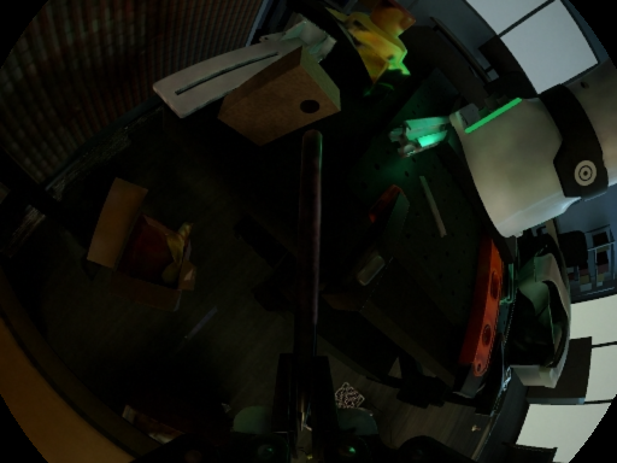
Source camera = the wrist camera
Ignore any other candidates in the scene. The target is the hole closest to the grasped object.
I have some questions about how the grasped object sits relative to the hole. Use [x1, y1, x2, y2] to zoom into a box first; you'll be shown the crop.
[240, 70, 380, 210]
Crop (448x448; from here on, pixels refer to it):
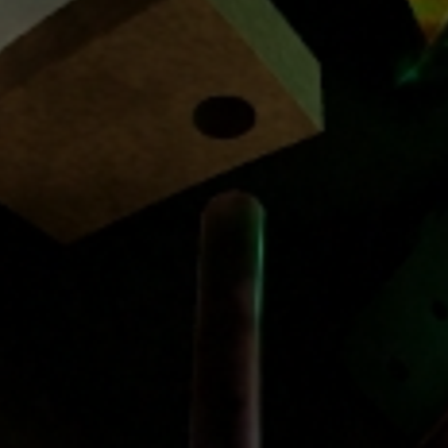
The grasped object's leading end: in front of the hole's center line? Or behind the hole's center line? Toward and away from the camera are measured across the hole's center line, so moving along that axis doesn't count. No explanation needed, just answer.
In front
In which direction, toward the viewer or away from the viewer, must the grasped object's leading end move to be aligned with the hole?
Away
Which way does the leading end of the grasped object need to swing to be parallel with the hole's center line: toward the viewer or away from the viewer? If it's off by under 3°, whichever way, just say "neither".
Away
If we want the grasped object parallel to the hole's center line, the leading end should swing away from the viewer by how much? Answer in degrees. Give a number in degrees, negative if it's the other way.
6
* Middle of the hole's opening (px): [224, 117]
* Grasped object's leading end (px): [234, 204]
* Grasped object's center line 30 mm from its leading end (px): [227, 396]
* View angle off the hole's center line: 43°
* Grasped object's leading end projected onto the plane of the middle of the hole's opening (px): [238, 104]
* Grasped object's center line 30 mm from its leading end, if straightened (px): [225, 386]
